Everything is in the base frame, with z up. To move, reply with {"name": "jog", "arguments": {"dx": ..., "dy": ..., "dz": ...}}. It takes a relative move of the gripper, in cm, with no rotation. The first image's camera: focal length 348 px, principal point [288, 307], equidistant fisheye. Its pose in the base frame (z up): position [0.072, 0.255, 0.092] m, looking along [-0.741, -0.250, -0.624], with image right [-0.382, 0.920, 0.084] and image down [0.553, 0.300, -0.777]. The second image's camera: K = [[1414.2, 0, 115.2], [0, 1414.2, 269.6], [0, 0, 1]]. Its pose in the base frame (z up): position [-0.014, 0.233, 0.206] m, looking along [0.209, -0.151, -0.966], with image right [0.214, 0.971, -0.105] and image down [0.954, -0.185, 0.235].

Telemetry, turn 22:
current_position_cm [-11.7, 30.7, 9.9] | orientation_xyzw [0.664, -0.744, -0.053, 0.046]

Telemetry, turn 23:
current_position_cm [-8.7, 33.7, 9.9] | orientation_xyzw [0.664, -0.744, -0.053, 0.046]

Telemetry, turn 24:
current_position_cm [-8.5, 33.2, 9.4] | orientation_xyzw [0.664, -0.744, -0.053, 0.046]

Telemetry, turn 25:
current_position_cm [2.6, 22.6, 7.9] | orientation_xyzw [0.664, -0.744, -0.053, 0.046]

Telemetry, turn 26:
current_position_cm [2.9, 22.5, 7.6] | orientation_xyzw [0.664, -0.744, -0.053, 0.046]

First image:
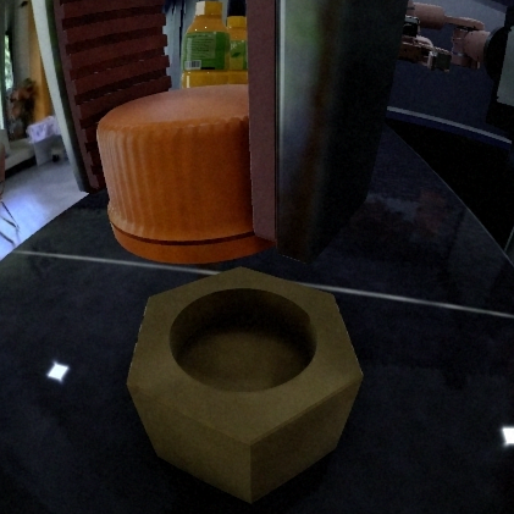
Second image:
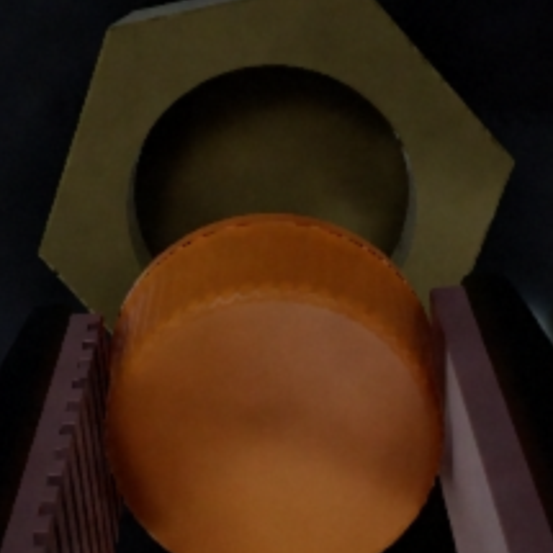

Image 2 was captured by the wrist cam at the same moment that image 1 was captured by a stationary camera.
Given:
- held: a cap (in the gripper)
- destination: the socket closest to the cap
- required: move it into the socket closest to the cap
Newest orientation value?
[0.664, -0.744, -0.053, 0.046]
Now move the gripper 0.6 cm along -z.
{"name": "jog", "arguments": {"dx": 0.0, "dy": 0.0, "dz": -0.6}}
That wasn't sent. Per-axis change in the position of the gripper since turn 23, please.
[11.6, -11.2, -2.3]
